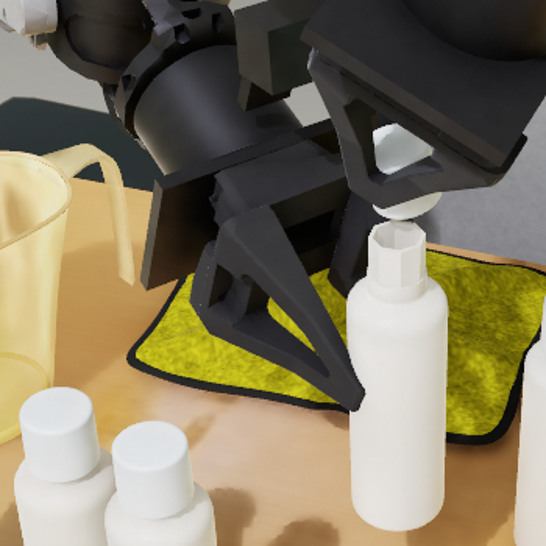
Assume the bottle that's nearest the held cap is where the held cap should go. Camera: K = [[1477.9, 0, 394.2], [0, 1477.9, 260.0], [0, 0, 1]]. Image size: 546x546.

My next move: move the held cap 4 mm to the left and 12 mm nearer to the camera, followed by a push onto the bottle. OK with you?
No. Swing the held cap's top 13° to the right and 9° further from the camera, pivoting on its lower end. Then make that move, and push it straight on.
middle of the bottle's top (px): (397, 235)
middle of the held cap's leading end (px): (407, 195)
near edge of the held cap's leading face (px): (408, 219)
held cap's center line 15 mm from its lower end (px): (397, 163)
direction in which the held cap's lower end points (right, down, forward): [0.23, 0.70, 0.68]
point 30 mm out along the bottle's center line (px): (397, 161)
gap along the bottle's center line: 9 mm
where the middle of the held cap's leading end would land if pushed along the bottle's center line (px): (407, 216)
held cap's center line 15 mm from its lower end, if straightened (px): (407, 158)
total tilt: 16°
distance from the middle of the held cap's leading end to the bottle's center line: 12 mm
